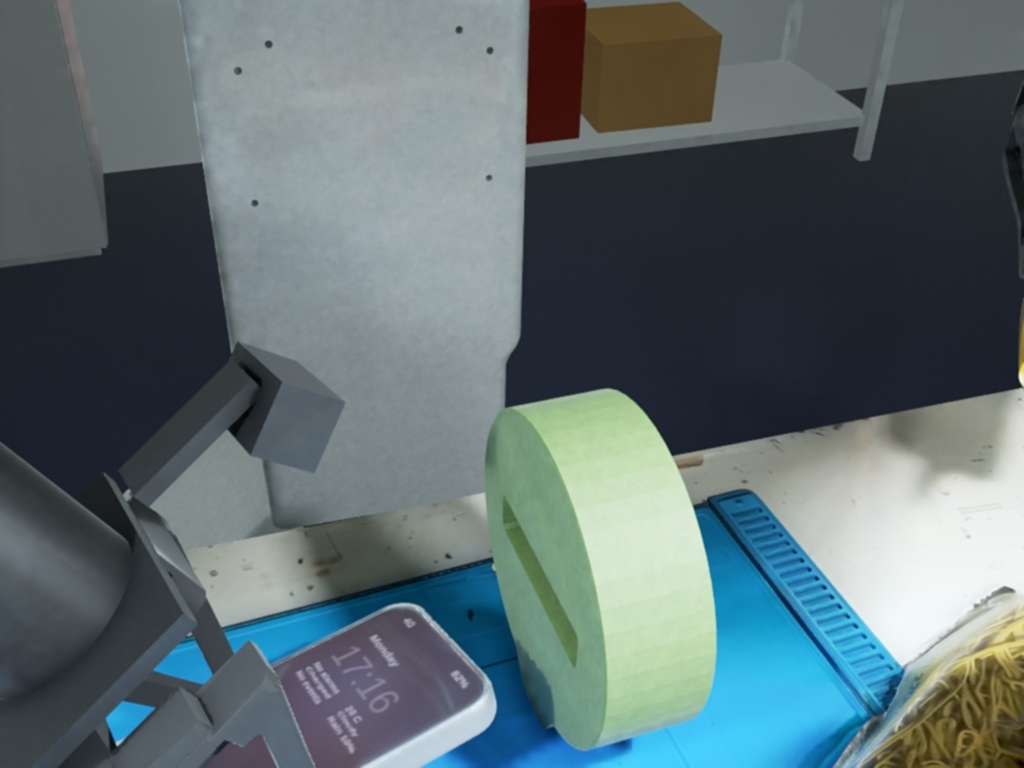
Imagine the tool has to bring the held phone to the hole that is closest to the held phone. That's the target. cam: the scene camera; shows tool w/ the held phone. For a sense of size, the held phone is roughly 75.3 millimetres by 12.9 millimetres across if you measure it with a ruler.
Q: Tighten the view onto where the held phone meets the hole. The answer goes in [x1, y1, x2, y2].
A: [80, 208, 640, 768]
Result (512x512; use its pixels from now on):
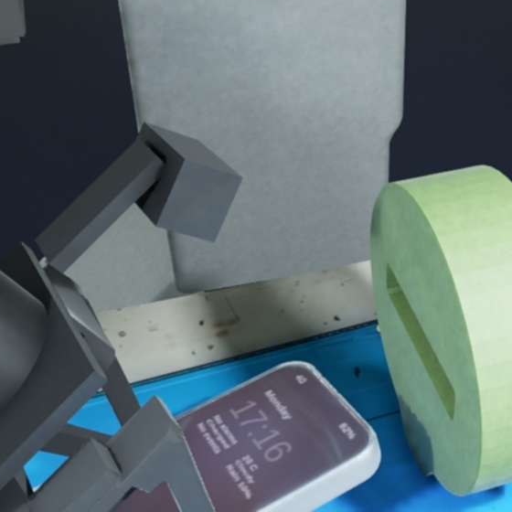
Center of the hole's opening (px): (418, 337)
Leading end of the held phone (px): (345, 405)
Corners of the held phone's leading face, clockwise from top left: (309, 358), (379, 432), (385, 456), (315, 381)
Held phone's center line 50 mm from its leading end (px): (234, 464)
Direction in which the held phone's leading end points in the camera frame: [0.85, -0.37, 0.39]
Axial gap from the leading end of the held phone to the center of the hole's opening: 34.3 mm
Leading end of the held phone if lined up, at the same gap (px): (338, 356)
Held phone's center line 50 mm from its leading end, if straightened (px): (224, 436)
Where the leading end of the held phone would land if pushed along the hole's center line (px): (423, 385)
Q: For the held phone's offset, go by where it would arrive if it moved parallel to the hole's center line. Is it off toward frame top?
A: No
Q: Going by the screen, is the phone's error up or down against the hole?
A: The error is down on the screen.
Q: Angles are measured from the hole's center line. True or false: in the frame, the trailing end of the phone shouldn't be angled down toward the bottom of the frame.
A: True
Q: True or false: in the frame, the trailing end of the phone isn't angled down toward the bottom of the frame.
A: False
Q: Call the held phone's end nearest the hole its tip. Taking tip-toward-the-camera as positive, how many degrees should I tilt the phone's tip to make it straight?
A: 5 degrees
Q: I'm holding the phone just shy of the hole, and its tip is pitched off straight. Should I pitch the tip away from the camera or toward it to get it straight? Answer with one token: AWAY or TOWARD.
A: TOWARD
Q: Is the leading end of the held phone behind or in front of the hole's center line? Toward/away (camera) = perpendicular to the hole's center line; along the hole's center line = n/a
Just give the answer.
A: Behind
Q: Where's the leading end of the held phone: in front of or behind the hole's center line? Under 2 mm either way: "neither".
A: Behind
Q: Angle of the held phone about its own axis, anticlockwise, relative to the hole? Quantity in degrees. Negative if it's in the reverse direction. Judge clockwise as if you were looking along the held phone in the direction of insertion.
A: 13
